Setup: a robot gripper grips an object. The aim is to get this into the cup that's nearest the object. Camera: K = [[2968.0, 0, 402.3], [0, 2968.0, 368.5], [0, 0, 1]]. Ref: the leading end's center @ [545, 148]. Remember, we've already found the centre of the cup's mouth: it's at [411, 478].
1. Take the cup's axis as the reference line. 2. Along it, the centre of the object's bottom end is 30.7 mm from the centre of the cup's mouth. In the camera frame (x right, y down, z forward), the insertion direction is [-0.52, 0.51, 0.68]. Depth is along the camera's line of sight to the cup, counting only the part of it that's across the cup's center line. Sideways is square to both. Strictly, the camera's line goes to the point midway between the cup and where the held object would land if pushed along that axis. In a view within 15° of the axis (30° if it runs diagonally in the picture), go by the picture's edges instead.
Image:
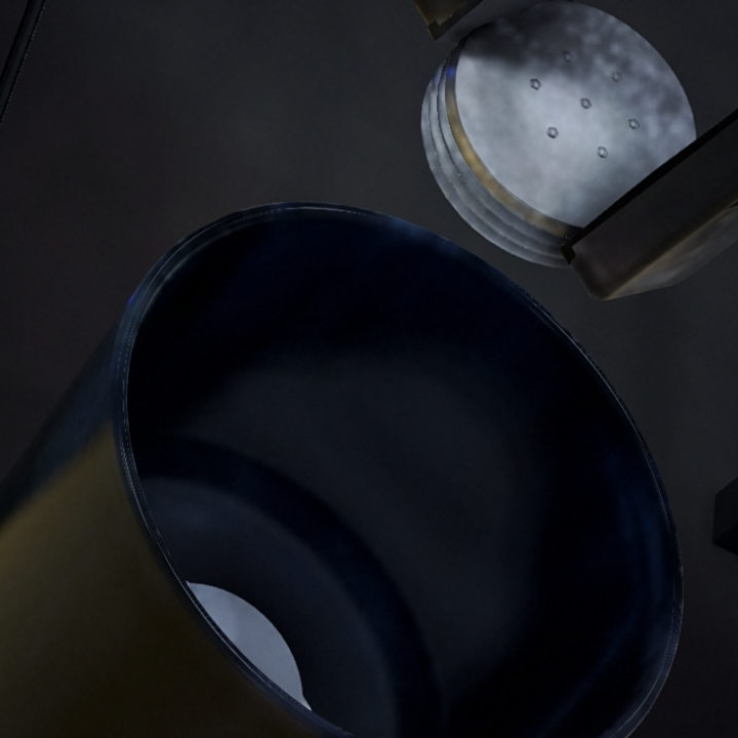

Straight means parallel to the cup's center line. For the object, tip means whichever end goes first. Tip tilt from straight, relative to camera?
13° away from the camera.
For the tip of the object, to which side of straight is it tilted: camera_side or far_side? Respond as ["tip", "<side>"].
["tip", "far_side"]
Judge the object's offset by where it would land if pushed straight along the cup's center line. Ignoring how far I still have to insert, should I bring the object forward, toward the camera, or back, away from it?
I should bring it forward.
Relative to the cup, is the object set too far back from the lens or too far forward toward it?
Too far back from the lens, 21 mm.
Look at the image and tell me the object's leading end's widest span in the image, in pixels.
268
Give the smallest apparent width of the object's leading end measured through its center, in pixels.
208
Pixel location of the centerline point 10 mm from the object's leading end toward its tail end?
[582, 105]
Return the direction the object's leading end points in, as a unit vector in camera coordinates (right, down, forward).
[-0.37, 0.42, 0.83]
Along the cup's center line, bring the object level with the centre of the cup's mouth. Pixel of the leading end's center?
[403, 292]
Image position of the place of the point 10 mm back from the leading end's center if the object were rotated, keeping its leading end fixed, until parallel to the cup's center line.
[595, 98]
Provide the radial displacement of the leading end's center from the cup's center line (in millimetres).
27
